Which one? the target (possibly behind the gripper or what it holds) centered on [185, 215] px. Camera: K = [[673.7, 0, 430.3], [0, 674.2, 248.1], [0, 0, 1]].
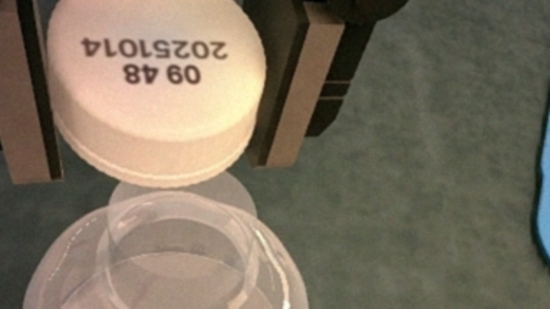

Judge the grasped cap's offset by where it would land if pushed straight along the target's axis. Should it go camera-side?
Yes.

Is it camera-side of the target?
No.

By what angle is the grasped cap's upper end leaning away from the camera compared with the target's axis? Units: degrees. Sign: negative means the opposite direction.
-9.3

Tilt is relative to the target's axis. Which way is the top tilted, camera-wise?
Toward the camera.
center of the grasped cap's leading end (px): (157, 100)
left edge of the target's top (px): (106, 210)
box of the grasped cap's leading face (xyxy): [48, 19, 255, 188]
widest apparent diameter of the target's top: 151 px
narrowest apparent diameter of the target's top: 121 px
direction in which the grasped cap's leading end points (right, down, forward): [-0.40, 0.33, 0.85]
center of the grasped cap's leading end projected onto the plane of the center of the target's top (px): (156, 165)
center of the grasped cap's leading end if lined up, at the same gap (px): (191, 156)
